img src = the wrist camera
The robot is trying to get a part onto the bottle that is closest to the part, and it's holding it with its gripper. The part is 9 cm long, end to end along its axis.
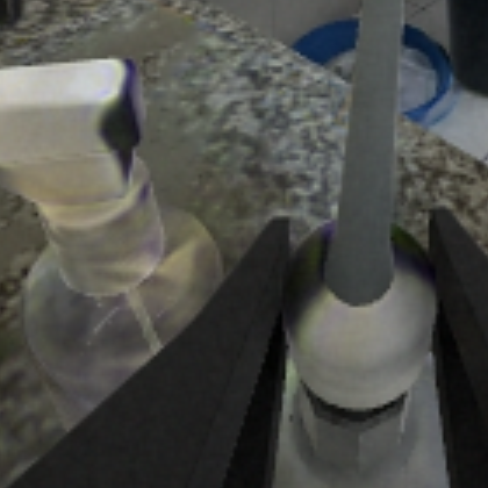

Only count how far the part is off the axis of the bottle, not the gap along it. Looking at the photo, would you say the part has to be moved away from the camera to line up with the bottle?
No

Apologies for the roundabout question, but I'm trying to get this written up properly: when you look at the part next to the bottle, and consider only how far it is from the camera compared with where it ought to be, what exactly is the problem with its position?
It's too far from the camera

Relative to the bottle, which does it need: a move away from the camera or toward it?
toward

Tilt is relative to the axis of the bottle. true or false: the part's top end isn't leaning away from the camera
true

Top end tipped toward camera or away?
toward

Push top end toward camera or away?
away
